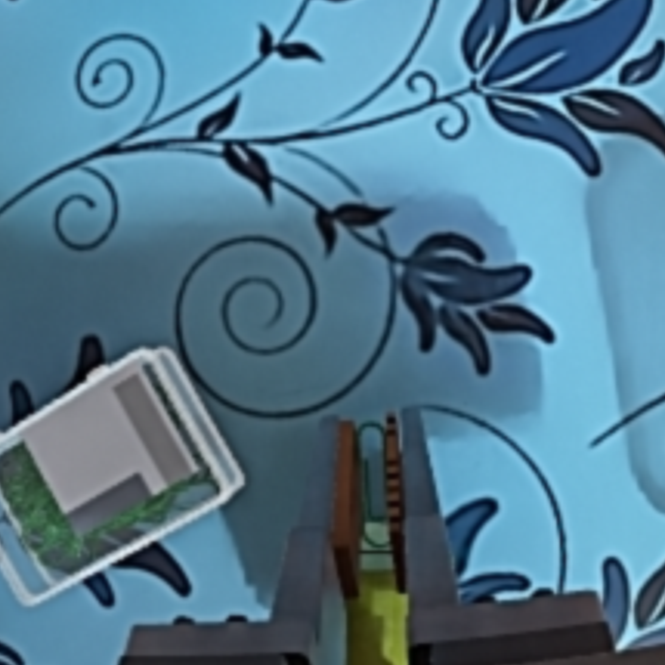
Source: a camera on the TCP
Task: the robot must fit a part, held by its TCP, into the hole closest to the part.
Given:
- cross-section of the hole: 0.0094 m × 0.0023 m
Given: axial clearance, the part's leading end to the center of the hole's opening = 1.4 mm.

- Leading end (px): [380, 548]
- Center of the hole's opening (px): [372, 552]
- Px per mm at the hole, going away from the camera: 1.2
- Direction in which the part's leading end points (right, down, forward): [0.06, 0.99, 0.13]
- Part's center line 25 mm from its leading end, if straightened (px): [381, 437]
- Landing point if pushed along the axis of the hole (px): [380, 554]
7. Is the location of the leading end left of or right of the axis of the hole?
Right
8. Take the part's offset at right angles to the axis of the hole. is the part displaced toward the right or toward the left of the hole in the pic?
toward the right
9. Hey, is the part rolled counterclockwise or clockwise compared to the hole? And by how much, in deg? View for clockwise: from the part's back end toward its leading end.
Can't tell exactly from this view: somewhere between 6° clockwise and 34° counterclockwise. I'd look again from closer, or from another side.
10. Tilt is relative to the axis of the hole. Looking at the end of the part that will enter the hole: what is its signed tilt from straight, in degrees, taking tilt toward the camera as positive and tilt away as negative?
-8°
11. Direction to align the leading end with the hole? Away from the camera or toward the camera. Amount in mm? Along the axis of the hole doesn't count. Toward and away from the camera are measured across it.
Can't tell exactly from this view: somewhere between 5.0 mm toward and 7.0 mm away. I'd look again from closer, or from another side.
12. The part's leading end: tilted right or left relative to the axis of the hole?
Right
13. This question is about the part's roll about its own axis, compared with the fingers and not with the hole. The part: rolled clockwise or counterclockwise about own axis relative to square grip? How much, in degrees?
Hard to tell from this view: somewhere between 23° clockwise and 16° counterclockwise. I'd look again from closer, or from another side.
